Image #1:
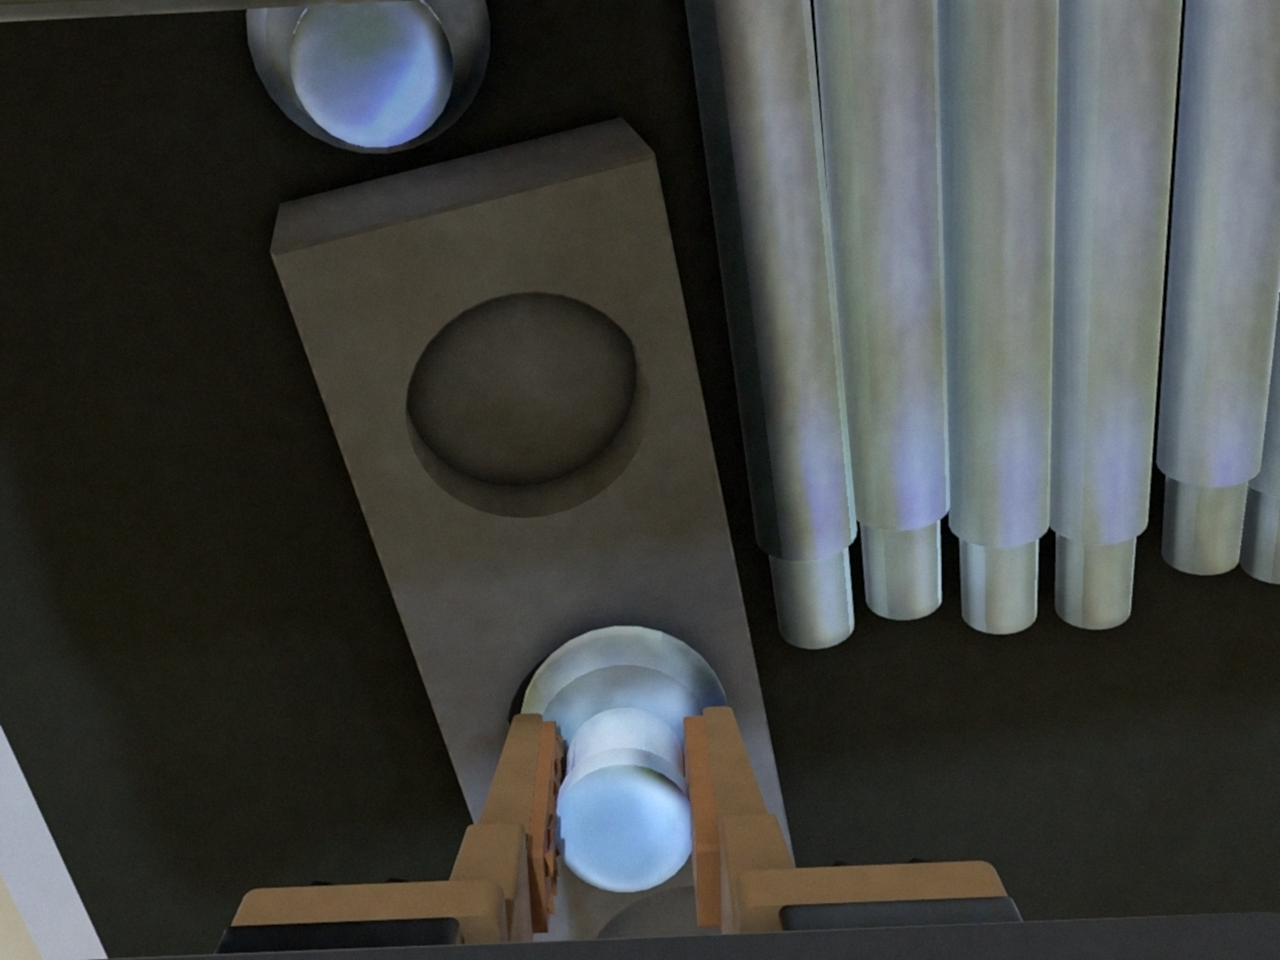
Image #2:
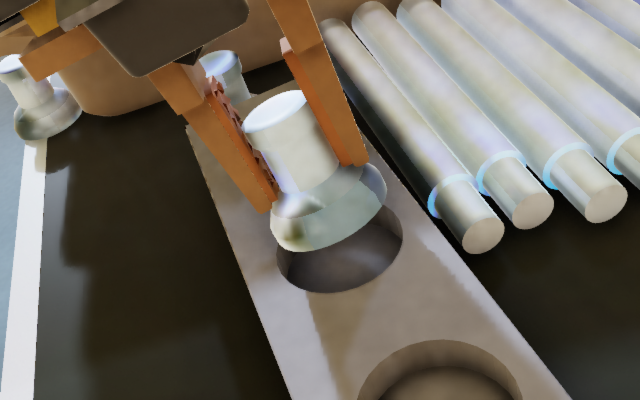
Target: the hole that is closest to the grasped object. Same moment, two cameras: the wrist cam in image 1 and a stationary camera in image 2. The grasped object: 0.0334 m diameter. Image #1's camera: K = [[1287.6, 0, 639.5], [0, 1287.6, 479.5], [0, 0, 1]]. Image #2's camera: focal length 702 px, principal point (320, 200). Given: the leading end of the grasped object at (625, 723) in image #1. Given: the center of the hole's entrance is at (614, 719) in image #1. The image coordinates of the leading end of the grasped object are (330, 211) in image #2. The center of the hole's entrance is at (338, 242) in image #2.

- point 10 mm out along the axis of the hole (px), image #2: (329, 217)
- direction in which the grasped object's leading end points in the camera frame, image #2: [0.44, 0.78, 0.45]
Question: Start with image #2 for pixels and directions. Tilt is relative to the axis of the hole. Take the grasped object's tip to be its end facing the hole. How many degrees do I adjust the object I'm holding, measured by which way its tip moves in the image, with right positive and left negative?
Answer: -10°
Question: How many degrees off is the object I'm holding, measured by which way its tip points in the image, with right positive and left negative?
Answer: 10°
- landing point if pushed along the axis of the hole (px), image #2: (337, 230)
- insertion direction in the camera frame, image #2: [0.25, 0.72, 0.64]
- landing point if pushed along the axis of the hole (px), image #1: (616, 695)
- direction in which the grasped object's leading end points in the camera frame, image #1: [-0.01, -0.25, 0.97]
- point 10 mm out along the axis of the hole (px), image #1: (624, 757)
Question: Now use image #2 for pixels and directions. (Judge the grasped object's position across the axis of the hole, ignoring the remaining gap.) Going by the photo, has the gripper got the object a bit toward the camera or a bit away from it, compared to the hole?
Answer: A bit away from the camera, 4.8 mm.
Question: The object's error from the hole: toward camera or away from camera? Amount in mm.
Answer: Away from camera, 4.8 mm.
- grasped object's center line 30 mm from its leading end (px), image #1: (625, 818)
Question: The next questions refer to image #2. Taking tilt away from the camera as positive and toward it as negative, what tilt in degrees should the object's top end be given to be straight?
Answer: -13°
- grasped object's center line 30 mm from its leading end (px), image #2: (280, 120)
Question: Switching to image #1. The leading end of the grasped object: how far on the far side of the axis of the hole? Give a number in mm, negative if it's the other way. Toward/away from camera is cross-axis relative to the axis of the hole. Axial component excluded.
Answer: -4.6
